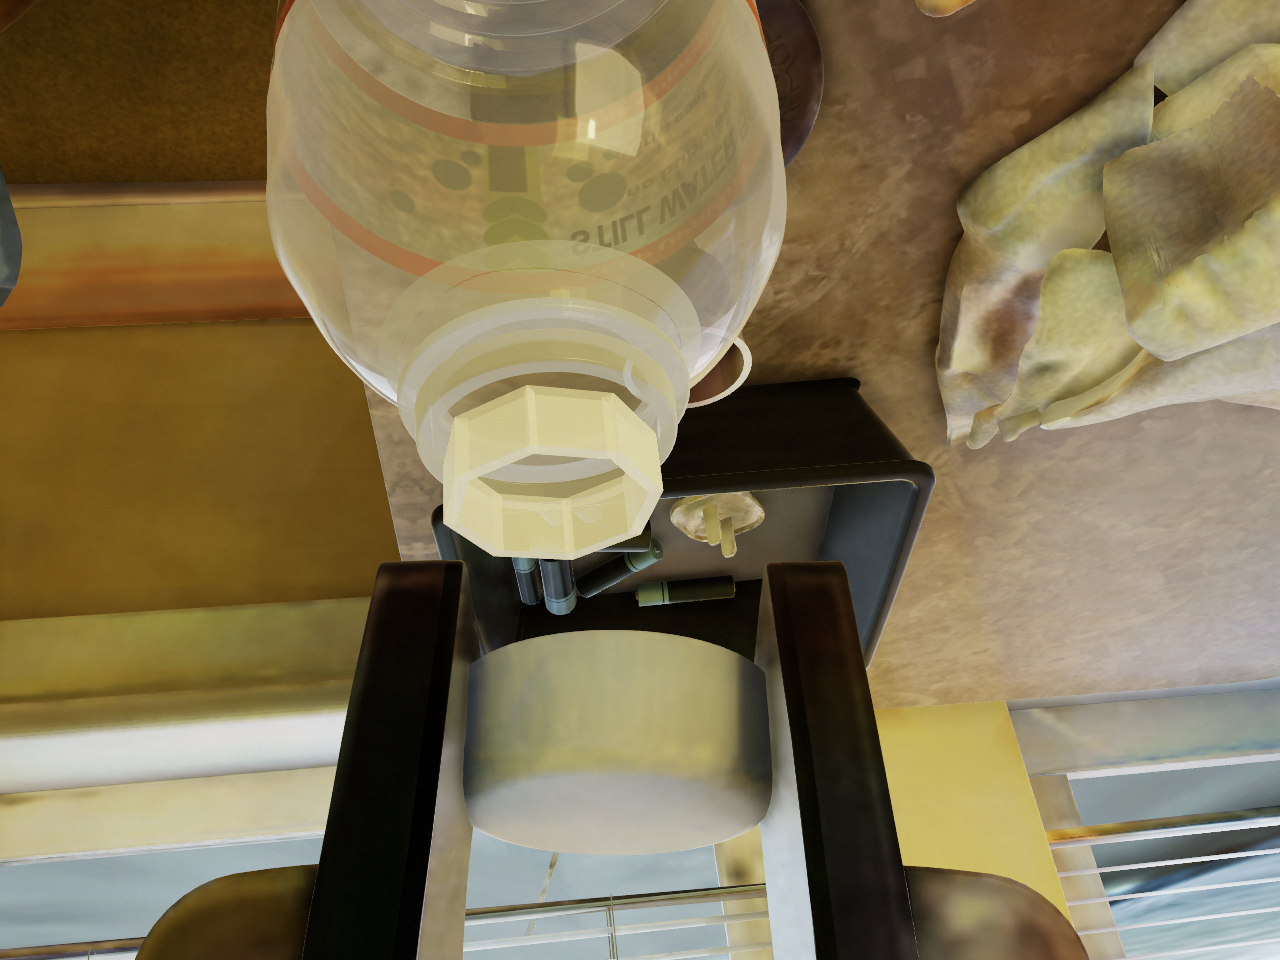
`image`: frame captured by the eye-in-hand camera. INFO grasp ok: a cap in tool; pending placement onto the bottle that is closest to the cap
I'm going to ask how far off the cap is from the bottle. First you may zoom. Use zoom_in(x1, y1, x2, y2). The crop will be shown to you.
zoom_in(310, 180, 1090, 960)
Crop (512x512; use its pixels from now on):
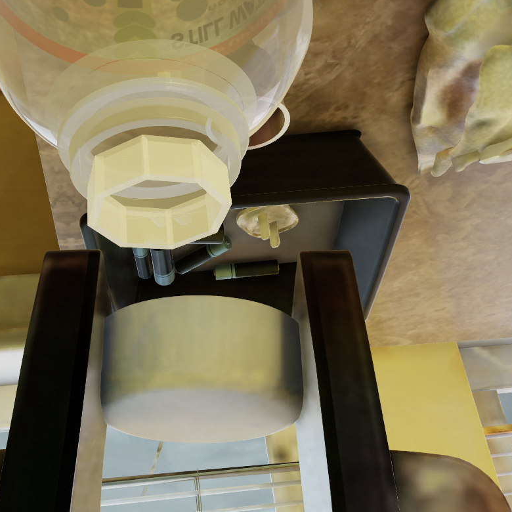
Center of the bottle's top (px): (159, 214)
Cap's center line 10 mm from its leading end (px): (199, 411)

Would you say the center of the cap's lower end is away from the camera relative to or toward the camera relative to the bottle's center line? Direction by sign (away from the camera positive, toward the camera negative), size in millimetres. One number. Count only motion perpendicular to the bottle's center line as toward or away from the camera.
-5.2

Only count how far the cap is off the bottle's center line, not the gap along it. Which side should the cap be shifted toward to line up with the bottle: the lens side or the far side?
the far side
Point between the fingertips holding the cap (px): (199, 295)
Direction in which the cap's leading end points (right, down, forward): [0.00, -0.84, 0.54]
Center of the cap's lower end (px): (199, 338)
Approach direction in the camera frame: [-0.10, -0.84, 0.54]
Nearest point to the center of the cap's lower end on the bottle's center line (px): (169, 355)
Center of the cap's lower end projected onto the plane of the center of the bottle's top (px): (186, 194)
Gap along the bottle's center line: 23.4 mm

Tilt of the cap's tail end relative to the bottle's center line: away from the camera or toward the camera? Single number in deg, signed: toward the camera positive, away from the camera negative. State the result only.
-1
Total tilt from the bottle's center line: 5 degrees
